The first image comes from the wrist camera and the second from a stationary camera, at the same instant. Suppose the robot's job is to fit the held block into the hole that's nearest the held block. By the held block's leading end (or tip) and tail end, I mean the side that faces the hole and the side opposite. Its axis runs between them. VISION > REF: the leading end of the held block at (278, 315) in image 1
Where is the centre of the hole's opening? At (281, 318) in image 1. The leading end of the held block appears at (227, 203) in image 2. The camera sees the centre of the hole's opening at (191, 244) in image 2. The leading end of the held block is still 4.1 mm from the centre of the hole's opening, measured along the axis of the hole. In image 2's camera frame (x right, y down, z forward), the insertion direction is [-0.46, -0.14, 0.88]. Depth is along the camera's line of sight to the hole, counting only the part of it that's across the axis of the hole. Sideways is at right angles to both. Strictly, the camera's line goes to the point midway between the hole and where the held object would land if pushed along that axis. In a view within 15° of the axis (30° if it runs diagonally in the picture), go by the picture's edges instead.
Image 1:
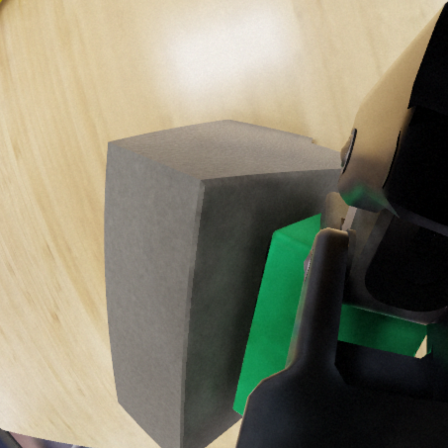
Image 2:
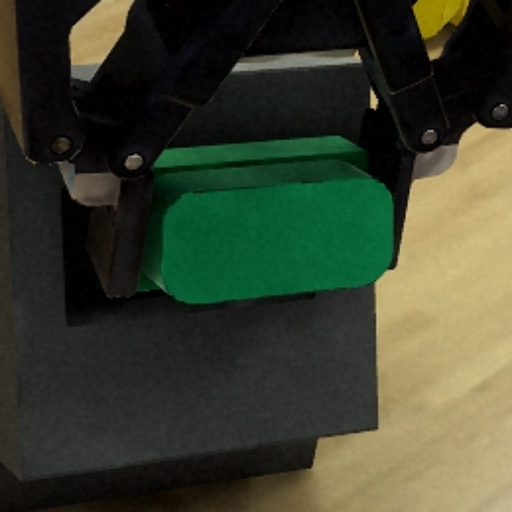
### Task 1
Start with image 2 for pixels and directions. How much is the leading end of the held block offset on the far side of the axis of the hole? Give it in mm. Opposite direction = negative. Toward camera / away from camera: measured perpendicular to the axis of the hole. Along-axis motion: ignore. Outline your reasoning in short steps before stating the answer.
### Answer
Image 2: leading end at (227, 203), hole at (191, 244)
Image 1: leading end at (278, 315), hole at (281, 318)
Let g be the gap along the axis, d the offset away from image 2's camera, and s the offset downward in image 2
s ≈ -13.5 mm
In image 2 it looks 3.2 mm out along the axis: 0.37 g + 0.93 d + 0.03 s = 3.2
In image 1 it looks -1.4 mm out along the axis: 0.93 g - 0.06 d + 0.37 s = -1.4
Solving: g = 4.0 mm, d = 2.3 mm
So: 2.3
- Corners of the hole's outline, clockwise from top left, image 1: (269, 238), (333, 217), (289, 364), (233, 409)
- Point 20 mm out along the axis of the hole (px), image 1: (331, 348)
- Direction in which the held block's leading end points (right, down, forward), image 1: [-0.84, -0.41, 0.36]
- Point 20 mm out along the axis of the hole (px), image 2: (218, 257)
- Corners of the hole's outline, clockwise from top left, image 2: (59, 187), (312, 164), (315, 298), (66, 327)
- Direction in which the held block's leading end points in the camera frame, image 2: [-0.44, -0.22, 0.87]
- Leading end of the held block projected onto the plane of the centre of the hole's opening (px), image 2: (221, 200)
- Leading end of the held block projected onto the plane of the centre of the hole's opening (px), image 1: (267, 309)
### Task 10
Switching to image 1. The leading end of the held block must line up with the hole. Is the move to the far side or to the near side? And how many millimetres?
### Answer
Far side, 13.7 mm
